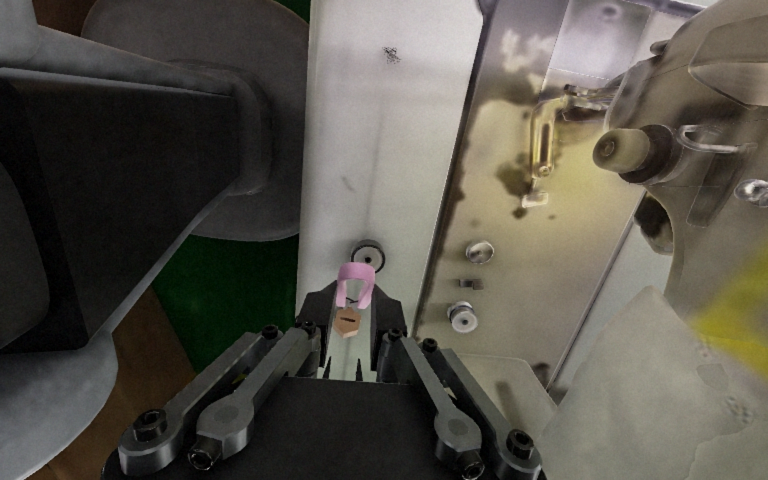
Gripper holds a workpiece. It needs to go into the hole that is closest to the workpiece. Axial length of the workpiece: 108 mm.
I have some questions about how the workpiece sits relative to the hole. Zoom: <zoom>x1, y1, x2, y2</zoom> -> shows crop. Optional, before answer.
<zoom>290, 250, 390, 350</zoom>
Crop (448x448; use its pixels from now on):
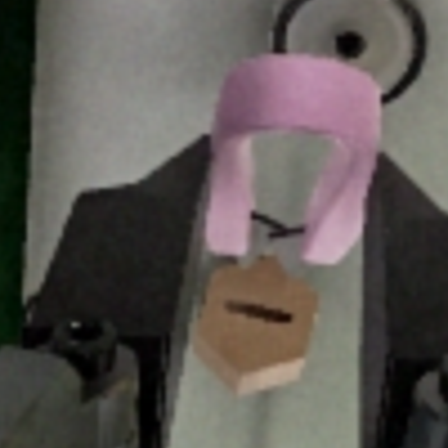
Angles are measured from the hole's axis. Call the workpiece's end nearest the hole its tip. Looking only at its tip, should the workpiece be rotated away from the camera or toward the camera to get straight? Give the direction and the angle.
Toward the camera, 11°
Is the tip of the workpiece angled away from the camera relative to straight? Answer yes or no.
yes
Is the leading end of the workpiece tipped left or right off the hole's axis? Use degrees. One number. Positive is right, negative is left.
0
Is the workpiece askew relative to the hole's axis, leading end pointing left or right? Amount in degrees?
0 degrees
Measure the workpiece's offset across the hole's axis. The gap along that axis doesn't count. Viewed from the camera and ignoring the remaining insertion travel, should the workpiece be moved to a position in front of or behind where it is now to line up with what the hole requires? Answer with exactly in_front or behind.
behind
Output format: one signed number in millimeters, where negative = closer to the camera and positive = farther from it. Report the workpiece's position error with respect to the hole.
-4.2
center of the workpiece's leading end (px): (268, 270)
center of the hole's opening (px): (259, 312)
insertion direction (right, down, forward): [-0.18, 0.56, 0.81]
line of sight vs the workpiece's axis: 11 degrees
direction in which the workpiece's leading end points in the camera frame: [-0.14, 0.40, 0.90]
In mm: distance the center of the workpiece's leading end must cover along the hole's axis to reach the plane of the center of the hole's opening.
Can't tell exactly from this far: about 29 to 59 mm. A closer look would help.
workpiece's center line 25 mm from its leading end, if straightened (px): (280, 216)
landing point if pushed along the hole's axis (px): (254, 331)
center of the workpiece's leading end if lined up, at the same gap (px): (272, 249)
